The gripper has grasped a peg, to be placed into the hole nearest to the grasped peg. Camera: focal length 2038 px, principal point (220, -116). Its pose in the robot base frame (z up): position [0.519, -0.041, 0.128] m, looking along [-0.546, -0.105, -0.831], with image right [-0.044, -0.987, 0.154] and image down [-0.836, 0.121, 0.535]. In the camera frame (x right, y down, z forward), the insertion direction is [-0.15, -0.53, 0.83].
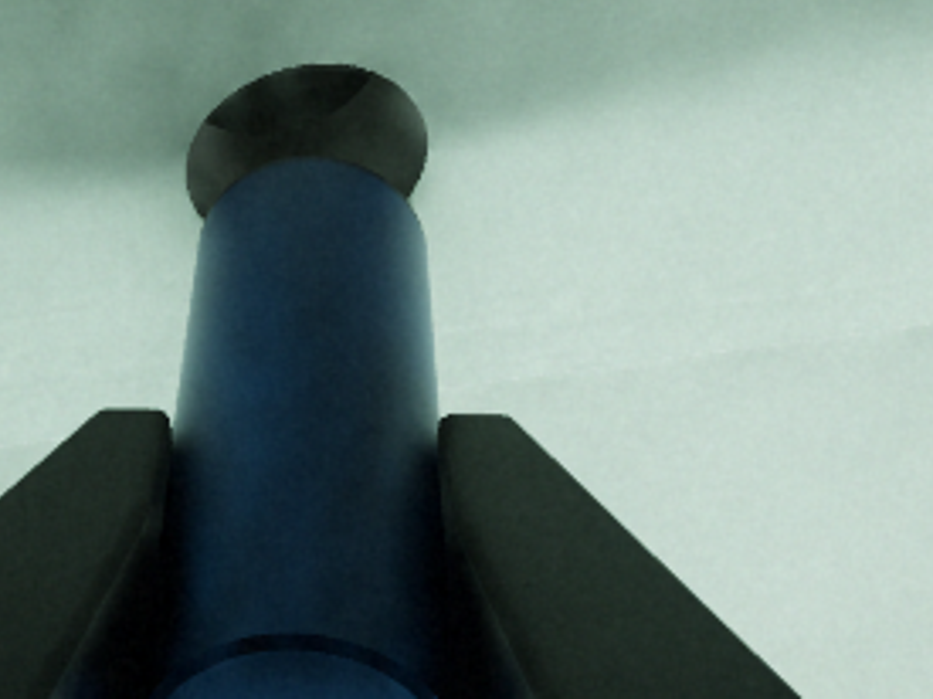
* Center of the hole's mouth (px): (307, 162)
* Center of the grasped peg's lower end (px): (312, 255)
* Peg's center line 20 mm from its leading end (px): (307, 420)
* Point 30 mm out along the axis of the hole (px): (405, 496)
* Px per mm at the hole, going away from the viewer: 10.7
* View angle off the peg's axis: 29 degrees
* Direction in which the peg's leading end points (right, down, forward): [0.06, -0.33, 0.94]
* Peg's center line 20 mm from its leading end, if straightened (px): (374, 478)
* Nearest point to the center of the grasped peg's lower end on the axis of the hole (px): (321, 209)
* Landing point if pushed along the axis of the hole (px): (299, 207)
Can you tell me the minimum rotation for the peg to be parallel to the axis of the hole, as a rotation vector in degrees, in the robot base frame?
[11, -14, 0]
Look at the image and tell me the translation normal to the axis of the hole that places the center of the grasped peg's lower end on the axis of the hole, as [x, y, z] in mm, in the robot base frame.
[4.1, -0.7, 0.0]
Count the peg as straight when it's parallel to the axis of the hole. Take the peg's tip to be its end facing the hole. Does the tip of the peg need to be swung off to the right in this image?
No.
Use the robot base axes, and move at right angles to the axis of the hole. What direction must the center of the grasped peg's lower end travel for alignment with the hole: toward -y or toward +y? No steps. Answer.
-y
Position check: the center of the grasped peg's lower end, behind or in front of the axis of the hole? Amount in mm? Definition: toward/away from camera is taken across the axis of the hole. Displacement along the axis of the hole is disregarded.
4 mm behind
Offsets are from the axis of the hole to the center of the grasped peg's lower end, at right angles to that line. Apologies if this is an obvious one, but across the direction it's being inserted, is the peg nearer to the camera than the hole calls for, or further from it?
further
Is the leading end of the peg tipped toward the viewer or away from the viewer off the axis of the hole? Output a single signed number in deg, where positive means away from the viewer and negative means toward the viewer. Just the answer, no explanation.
16
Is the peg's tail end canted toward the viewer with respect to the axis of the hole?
Yes
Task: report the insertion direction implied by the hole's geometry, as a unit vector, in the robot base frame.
[0.00, 0.00, -1.00]
